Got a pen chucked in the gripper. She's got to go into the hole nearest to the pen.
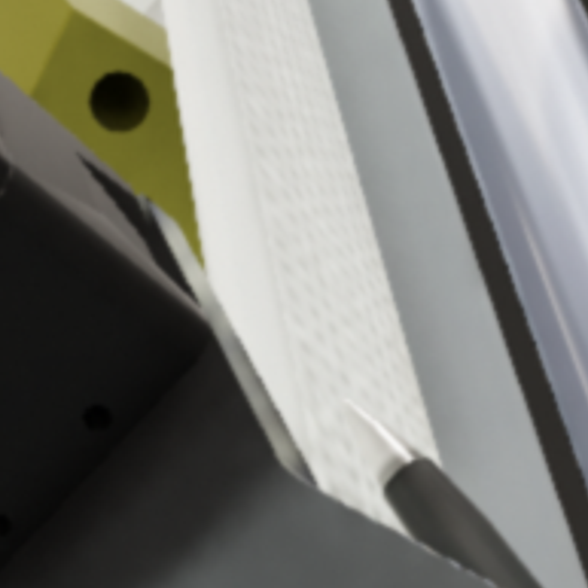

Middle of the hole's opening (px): [119, 102]
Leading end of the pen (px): [345, 402]
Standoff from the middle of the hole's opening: 105 mm
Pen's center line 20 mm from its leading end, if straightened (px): [409, 488]
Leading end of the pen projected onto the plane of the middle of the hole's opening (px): [111, 90]
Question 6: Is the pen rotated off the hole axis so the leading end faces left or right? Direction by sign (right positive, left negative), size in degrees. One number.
-7
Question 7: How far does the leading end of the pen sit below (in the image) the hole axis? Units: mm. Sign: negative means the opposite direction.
-3
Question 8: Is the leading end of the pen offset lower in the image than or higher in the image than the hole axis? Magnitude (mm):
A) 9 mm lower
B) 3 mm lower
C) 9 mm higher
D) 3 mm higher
D
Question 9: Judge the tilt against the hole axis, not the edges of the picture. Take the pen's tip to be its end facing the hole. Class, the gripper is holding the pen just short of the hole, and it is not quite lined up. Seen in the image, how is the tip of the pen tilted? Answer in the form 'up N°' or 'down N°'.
up 12°
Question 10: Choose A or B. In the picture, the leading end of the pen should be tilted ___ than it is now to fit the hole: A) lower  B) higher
A
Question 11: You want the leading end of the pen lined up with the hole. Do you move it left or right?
Right
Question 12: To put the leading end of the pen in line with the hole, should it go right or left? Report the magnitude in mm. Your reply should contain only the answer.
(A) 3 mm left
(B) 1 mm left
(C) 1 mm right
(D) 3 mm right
C
